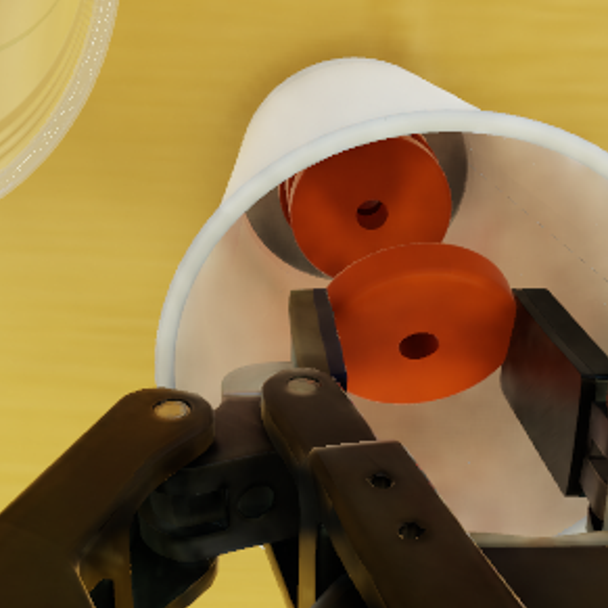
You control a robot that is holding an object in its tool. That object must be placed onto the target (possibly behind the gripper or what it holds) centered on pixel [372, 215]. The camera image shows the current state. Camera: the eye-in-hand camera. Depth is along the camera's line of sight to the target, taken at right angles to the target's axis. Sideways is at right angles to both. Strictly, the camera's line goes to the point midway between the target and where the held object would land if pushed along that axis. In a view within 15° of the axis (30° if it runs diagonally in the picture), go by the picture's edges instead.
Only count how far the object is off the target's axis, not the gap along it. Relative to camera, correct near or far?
Near
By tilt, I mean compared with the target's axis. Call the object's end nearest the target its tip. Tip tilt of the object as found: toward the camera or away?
As found, the tip is tilted 19° toward the camera.
